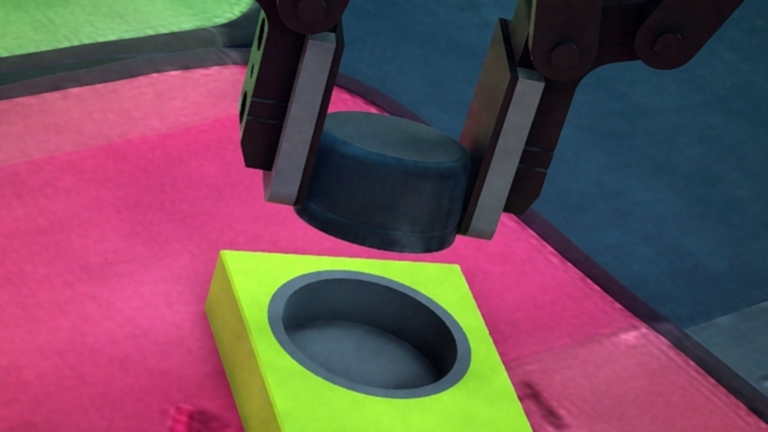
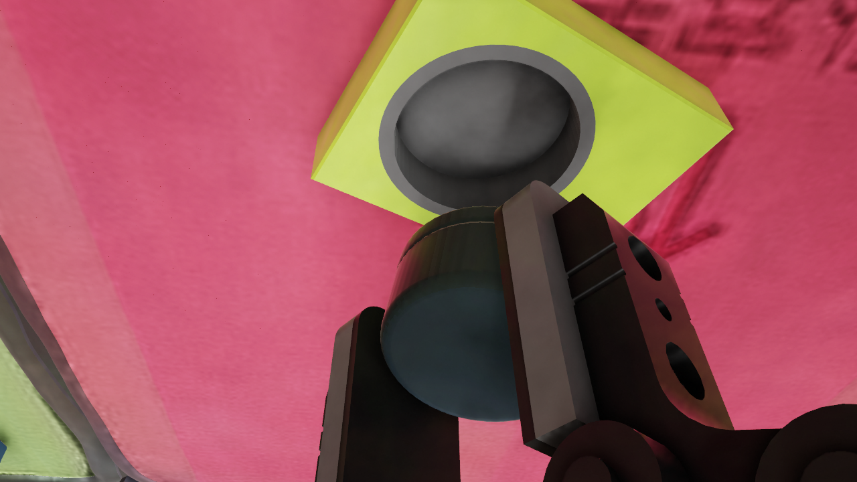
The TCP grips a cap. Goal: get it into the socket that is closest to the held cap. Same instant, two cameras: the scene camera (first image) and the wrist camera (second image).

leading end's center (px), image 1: [372, 223]
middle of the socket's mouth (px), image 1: [369, 332]
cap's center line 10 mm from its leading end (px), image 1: [384, 174]
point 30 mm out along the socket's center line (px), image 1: [408, 208]
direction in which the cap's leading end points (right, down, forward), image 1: [-0.22, 0.93, 0.30]
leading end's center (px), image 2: [490, 283]
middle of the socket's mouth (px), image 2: [486, 143]
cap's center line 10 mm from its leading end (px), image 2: [484, 323]
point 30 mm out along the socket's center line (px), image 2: [503, 259]
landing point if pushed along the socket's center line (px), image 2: [477, 176]
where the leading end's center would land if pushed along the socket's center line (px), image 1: [337, 340]

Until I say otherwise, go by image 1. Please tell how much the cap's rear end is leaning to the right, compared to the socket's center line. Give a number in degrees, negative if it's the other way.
-3.5

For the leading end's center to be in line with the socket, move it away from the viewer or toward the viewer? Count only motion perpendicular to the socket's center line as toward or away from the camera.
away

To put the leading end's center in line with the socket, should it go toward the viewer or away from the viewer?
away

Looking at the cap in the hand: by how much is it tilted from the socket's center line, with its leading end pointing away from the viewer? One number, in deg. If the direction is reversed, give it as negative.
-14.5

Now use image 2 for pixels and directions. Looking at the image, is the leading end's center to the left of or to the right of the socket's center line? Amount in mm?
left, 2.6 mm

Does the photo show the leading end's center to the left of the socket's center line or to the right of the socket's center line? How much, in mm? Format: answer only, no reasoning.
left, 2.6 mm
